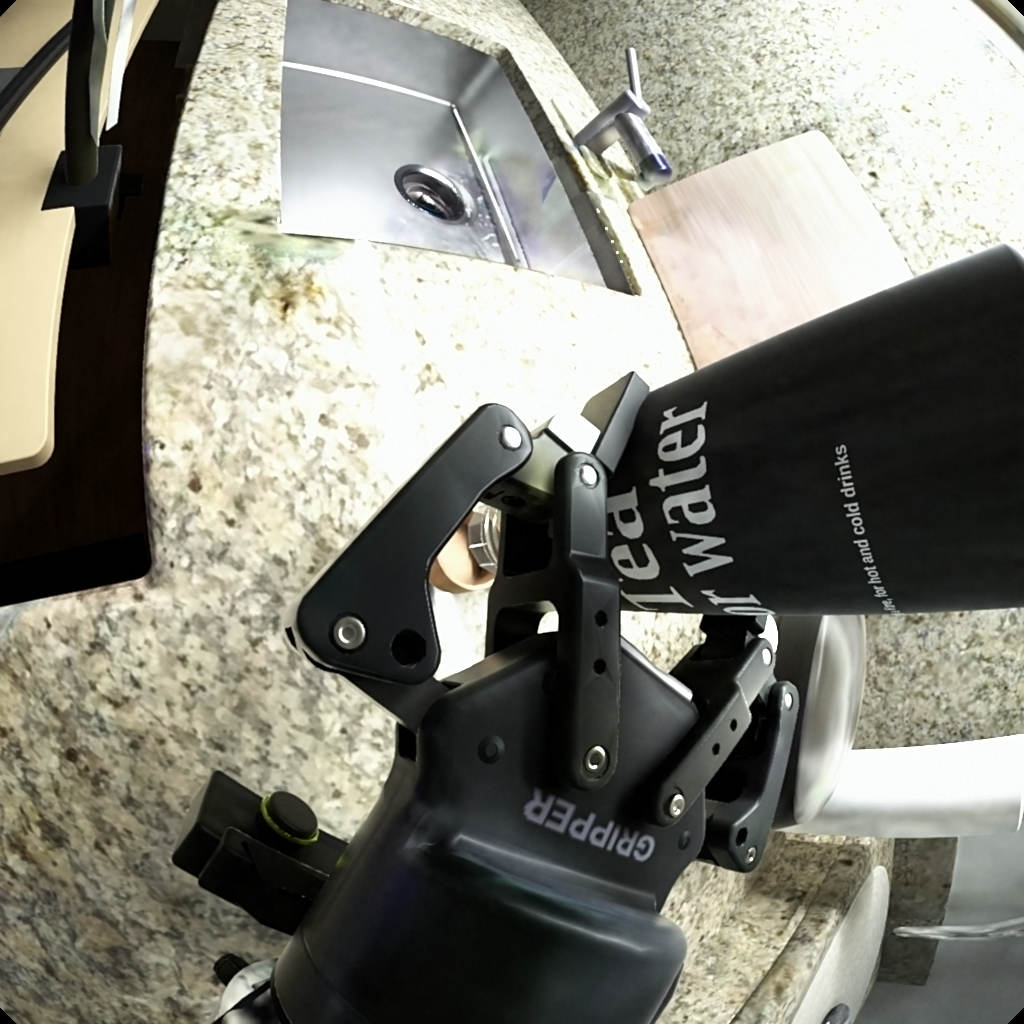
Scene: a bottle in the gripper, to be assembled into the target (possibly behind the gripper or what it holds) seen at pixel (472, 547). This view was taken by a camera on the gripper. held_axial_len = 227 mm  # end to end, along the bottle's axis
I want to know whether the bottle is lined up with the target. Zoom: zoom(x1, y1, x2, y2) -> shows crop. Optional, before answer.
zoom(350, 260, 830, 740)
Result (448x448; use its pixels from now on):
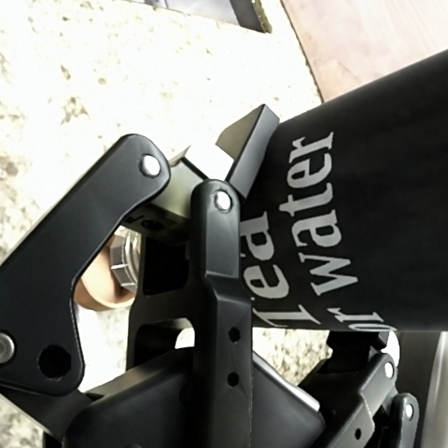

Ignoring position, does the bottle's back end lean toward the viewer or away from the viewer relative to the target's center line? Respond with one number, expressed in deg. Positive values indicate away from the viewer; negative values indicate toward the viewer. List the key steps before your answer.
If it were straight, the bottle would be seen about 38° from end-on
It's seen about 28° from end-on
Its back end leans 38 - 28 = 10° toward the viewer, so its leading end points away from the viewer
Answer: -10

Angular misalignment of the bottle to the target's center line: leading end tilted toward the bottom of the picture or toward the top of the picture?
up

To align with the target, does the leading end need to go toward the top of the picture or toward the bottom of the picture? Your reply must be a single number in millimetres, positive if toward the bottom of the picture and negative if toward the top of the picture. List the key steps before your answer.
Leading end at (144, 257), target at (114, 268)
Gap along the axis ≈ 29.6 mm
Pushed straight in, it lands at (115, 267)
Its miss has a component of 0.4 px toward the top of the picture
Scale that way ≈ 1.71 px/mm
Offset = 0.4 / 1.71 = 0.2 mm
Answer: 0.2

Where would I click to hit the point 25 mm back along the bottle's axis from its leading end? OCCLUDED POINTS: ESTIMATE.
(167, 252)

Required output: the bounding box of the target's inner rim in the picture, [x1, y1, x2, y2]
[82, 234, 144, 303]

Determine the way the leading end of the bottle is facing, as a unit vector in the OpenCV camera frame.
[-0.47, 0.13, 0.87]

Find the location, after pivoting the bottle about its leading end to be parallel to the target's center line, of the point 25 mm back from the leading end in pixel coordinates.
(173, 247)

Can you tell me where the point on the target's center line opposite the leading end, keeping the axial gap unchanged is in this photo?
(143, 258)
